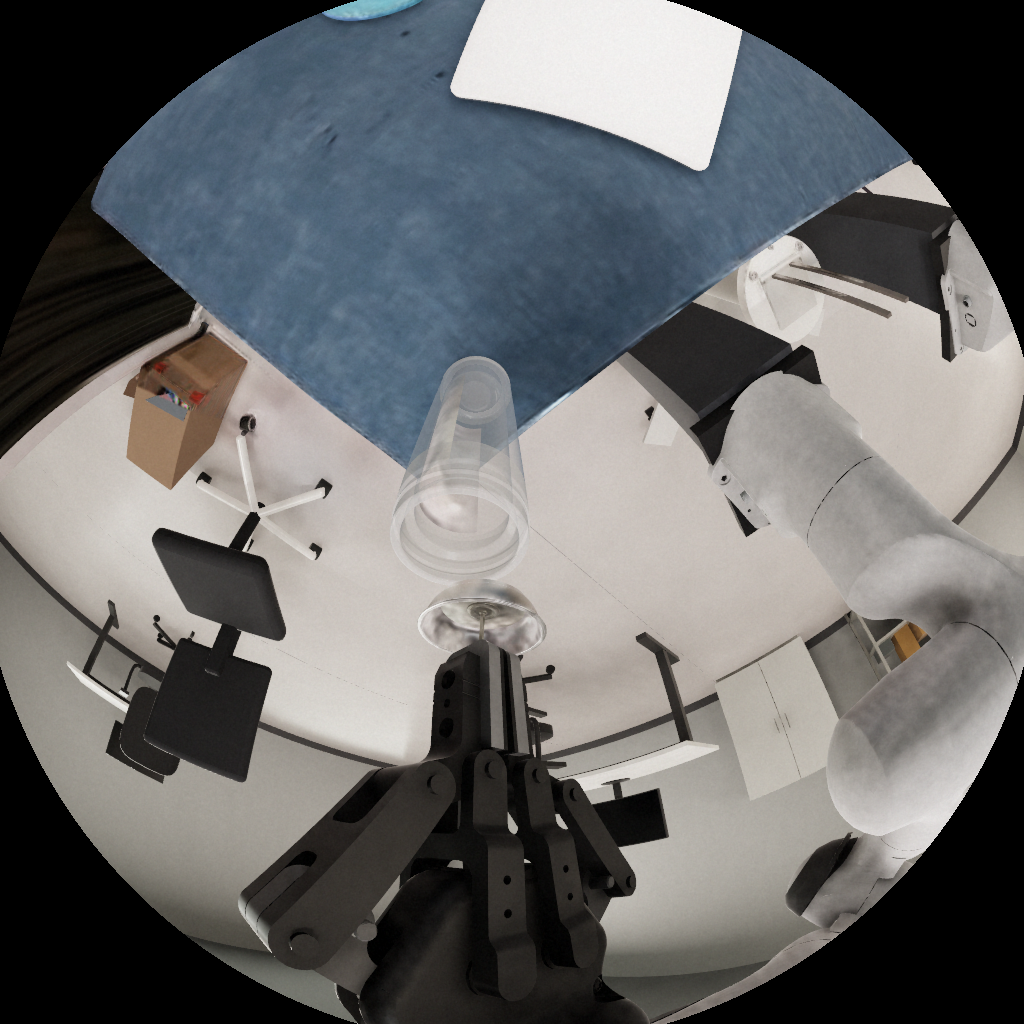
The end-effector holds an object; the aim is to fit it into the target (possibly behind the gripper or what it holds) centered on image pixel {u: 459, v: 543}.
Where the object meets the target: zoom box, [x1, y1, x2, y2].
[370, 390, 640, 660]
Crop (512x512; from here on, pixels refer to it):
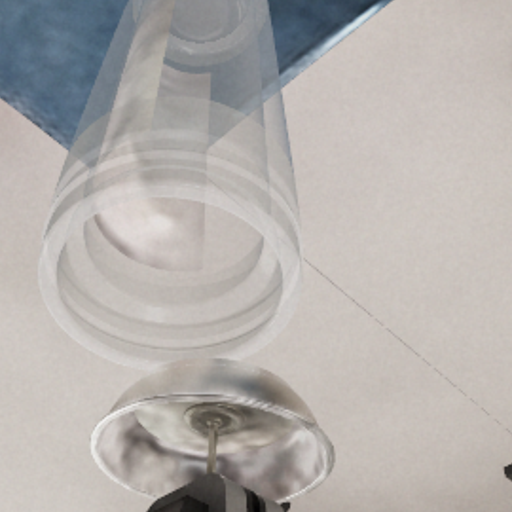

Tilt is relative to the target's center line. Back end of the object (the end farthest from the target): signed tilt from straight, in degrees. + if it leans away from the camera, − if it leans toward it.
4°

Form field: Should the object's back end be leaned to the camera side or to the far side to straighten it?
The back end should be leaned 4° to the camera side.

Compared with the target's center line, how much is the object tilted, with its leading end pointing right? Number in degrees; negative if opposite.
4

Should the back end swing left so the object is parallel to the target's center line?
no
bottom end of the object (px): (215, 398)
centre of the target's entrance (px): (168, 291)
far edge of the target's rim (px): (169, 365)
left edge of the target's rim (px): (54, 286)
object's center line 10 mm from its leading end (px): (212, 440)
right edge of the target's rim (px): (284, 294)
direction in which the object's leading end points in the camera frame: [0.01, -0.69, 0.73]
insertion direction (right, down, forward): [-0.06, -0.64, 0.77]
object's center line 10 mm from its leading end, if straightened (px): (216, 439)
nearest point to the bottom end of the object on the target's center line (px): (163, 391)
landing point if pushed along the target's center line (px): (214, 298)
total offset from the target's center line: 11 mm
